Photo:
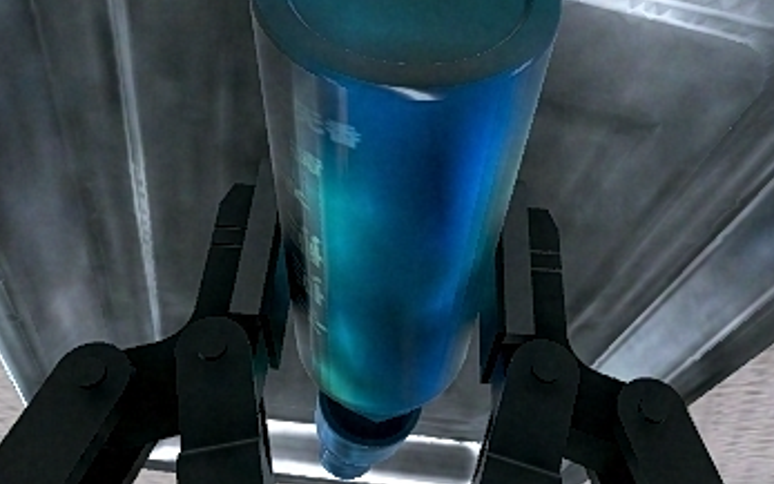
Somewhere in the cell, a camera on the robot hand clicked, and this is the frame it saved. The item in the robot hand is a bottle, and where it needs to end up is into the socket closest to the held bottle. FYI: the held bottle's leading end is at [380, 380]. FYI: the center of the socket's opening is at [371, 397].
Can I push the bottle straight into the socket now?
Not yet. Swing the bottle's tail end 8.1 degrees to the right and 3.0 degrees further from the camera, pivoting on its leading end. Then guide it straight in.
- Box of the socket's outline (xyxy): [326, 356, 414, 440]
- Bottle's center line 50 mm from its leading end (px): [387, 279]
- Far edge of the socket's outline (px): [387, 360]
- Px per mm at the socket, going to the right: 3.6
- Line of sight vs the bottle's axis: 24.4 degrees
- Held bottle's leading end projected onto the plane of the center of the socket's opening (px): [372, 397]
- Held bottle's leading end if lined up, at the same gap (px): [379, 379]
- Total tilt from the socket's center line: 8.7 degrees
